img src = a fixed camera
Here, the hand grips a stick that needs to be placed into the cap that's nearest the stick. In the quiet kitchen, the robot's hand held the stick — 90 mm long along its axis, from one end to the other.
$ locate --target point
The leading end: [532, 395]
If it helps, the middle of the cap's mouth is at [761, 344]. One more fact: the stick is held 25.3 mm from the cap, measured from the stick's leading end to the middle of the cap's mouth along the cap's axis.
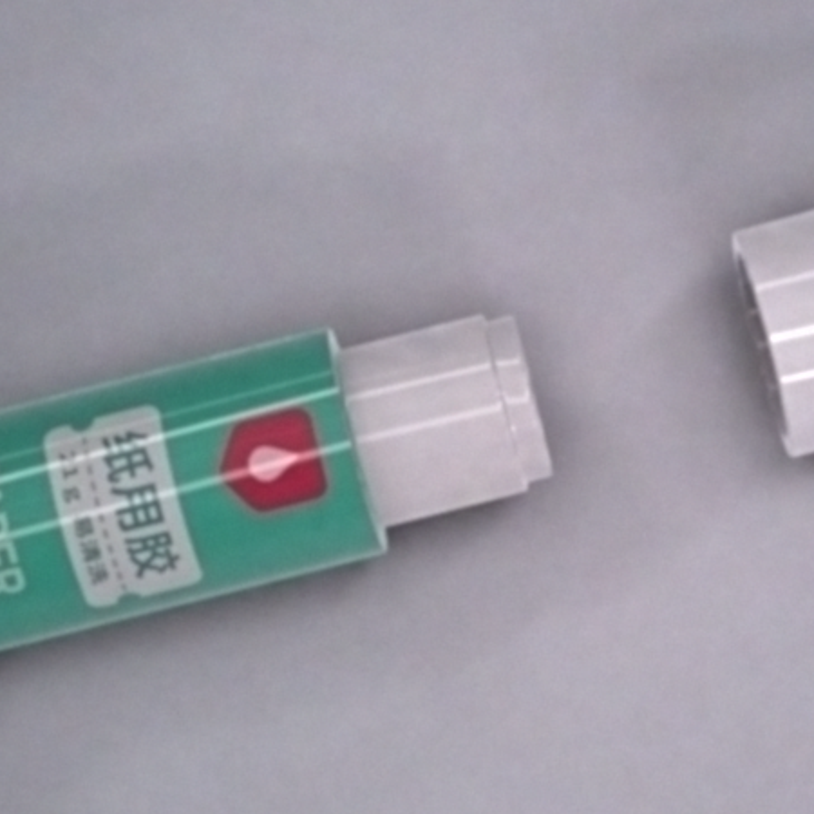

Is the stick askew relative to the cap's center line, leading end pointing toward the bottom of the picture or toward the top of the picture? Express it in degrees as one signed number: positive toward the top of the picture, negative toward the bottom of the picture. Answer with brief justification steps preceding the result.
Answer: Leading end at [532, 395]
50 mm back along its center line: [79, 510]
If it were straight, that would be at [79, 513]
The difference has a component of 3.2 px toward the top of the picture
At about 9.36 px/mm, that's 3.2 / 9.36 = 0.3 mm
Its back end leans asin(0.3 / 50) = 0° that way
Answer: 0
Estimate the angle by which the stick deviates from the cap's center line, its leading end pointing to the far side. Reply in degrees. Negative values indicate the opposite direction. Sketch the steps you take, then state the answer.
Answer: Leading end at [532, 395]
50 mm back along its center line: [79, 510]
If it were straight, that would be at [79, 513]
The difference has a component of 0.9 px to the far side
At about 1.24 px/mm, that's 0.9 / 1.24 = 0.7 mm
Its back end leans asin(0.7 / 50) = 1° that way, so its leading end points to the near side
Answer: -1
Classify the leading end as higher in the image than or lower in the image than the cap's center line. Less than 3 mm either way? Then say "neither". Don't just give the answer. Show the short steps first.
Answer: Leading end at [532, 395], cap at [761, 344]
Gap along the axis ≈ 25.3 mm
Pushed straight in, it lands at [761, 336]
Its miss has a component of 8.7 px toward the top of the picture
Scale that way ≈ 9.3 px/mm
Offset = 8.7 / 9.3 = 0.9 mm
Answer: neither
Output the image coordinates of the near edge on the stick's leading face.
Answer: [531, 395]
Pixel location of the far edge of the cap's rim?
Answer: [755, 346]
